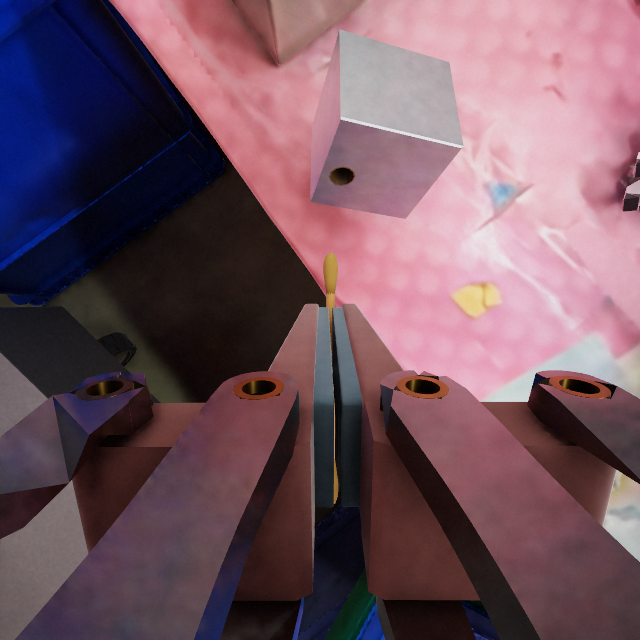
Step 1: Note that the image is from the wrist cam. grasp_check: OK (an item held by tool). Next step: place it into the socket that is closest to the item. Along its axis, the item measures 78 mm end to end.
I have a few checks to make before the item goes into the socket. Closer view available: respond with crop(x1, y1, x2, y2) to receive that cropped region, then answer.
crop(190, 130, 440, 380)
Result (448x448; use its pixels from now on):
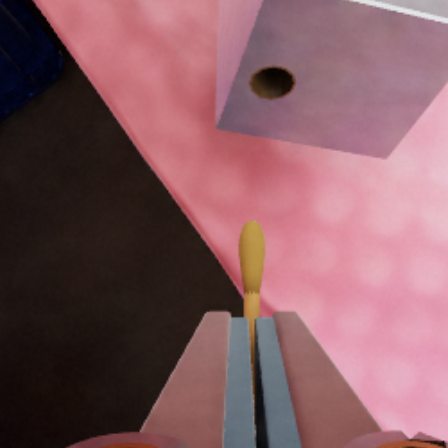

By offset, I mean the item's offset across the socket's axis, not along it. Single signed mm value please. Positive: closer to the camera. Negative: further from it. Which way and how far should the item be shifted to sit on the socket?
-2.9

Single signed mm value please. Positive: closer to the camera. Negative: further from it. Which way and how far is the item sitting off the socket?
2.9

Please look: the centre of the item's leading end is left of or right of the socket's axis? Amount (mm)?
Left, 4.1 mm

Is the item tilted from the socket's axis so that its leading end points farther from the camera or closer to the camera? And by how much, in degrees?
Closer, 14.2 degrees

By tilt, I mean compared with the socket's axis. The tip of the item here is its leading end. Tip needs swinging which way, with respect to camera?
Away from the camera.
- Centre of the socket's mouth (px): (272, 83)
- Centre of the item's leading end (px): (252, 221)
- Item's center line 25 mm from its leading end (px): (251, 358)
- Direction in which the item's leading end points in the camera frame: [0.00, -0.99, 0.11]

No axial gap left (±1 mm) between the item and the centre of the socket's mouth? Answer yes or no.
No
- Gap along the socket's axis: 33.8 mm
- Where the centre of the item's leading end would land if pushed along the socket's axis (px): (251, 73)
